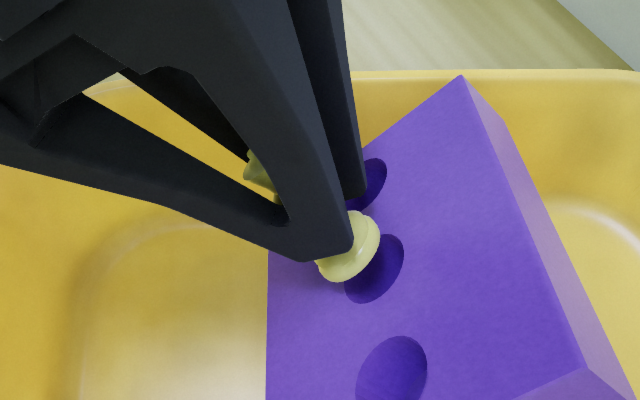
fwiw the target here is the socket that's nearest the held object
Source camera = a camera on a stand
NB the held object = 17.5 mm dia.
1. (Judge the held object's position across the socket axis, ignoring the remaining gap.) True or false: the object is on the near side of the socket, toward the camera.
False
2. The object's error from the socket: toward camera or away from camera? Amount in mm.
Away from camera, 3 mm.
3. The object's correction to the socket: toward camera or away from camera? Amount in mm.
Toward camera, 3 mm.
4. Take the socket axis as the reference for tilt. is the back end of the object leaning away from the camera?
yes
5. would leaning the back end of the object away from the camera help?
no
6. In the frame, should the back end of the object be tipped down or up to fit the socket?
down
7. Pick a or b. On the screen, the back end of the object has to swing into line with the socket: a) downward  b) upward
a
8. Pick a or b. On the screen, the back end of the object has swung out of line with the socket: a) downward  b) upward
b
